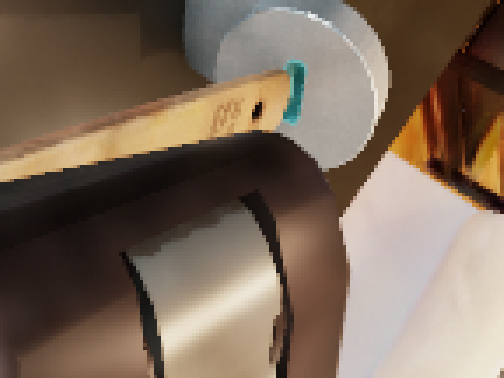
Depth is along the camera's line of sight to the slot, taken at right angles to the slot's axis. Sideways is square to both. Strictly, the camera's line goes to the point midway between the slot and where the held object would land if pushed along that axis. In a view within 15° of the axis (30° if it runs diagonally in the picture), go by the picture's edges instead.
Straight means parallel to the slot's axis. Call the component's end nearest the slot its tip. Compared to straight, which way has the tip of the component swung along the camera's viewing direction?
Away from the camera
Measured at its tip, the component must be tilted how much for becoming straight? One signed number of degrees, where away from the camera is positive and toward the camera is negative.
-9°
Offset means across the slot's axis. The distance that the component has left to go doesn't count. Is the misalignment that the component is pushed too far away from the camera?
Yes
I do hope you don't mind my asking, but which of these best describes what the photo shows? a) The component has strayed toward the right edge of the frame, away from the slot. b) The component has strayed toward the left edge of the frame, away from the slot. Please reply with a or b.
b
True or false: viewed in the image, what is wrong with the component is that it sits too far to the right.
False
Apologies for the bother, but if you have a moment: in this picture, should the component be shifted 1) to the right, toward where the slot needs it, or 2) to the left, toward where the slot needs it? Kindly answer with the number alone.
1
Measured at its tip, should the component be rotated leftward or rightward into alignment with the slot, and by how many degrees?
Leftward, 17°
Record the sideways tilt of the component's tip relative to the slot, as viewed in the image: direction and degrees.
Right, 17°
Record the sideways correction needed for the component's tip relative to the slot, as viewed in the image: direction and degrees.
Left, 17°
